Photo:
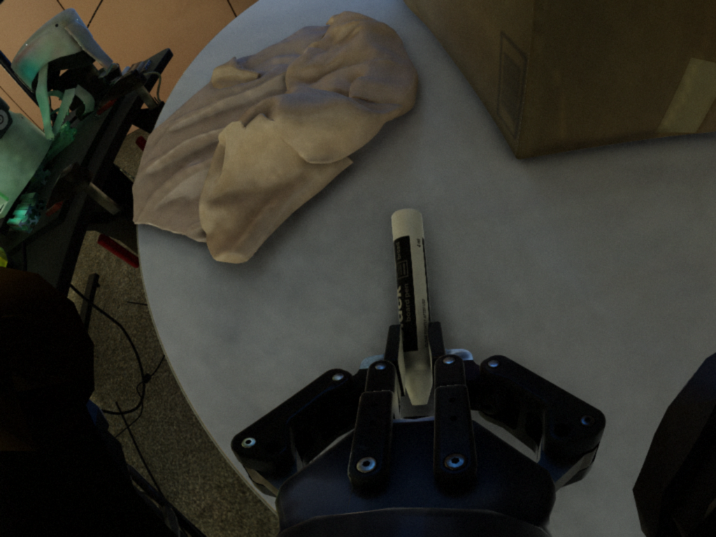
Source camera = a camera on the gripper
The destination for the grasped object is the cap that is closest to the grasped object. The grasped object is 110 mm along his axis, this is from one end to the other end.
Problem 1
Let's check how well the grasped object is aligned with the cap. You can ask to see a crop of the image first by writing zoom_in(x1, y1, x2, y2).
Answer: zoom_in(350, 310, 470, 430)
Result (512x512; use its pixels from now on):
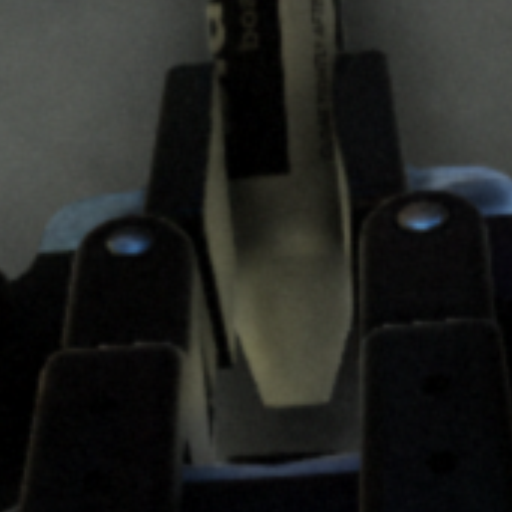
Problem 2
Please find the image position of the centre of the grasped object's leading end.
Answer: (296, 403)
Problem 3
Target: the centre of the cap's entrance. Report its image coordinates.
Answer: (283, 457)
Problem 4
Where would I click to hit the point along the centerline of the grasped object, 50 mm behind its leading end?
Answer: (275, 14)
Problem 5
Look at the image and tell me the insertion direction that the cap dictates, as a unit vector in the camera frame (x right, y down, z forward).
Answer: [0.00, 0.89, -0.45]
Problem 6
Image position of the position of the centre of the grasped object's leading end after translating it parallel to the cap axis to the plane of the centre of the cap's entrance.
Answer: (298, 456)
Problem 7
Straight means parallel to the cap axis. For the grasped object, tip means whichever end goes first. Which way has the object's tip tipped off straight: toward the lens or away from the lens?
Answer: Away from the lens, by 8°.
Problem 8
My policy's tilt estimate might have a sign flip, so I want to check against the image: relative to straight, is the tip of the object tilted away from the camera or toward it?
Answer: The tip is tilted away from the camera.
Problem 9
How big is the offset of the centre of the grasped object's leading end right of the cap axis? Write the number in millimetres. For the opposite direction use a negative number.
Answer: +1.9
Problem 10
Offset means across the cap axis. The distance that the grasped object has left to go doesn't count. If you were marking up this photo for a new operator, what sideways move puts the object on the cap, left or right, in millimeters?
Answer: Left, 1.9 mm
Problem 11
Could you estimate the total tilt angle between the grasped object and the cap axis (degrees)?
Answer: 8°
